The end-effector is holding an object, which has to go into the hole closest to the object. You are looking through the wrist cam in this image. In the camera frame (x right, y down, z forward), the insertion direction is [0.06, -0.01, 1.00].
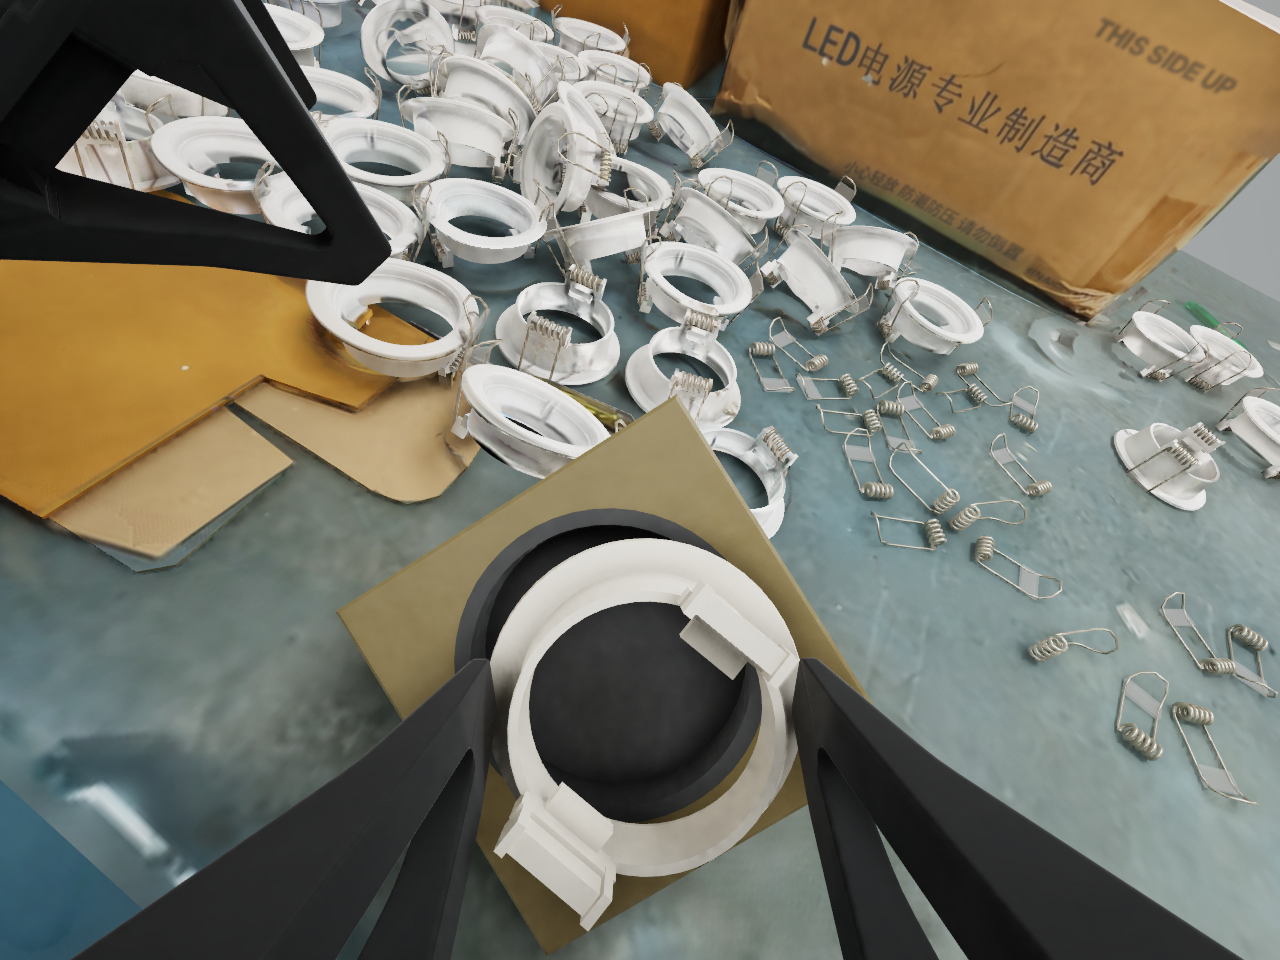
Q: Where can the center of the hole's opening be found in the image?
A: (609, 666)
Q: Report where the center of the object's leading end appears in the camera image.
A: (645, 697)
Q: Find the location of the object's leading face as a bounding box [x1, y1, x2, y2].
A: [487, 538, 802, 860]
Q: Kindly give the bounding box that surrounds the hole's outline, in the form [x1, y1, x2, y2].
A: [470, 525, 752, 807]
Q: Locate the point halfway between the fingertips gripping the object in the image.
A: (644, 683)
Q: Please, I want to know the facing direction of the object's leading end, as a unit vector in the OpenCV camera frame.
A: [-0.01, 0.06, 1.00]
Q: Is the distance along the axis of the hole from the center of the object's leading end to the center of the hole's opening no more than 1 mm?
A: no
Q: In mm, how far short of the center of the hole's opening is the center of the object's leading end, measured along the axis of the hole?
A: 14.0 mm
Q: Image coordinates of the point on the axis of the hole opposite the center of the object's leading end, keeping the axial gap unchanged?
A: (601, 690)
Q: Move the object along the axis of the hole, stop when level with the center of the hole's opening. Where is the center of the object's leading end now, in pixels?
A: (648, 672)
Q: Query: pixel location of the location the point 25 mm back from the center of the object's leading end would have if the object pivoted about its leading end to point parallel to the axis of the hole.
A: (637, 761)
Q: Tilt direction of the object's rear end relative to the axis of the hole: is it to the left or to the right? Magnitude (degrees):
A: right, 3 deg
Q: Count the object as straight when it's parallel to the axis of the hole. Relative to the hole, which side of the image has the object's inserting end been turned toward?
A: Left
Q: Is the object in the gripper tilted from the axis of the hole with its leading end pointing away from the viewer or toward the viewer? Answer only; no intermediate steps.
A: away
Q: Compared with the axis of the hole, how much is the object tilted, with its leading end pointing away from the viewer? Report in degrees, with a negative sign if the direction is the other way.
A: 5
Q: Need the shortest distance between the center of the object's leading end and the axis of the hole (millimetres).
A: 8.7 mm
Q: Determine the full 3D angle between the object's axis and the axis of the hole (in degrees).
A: 6 deg
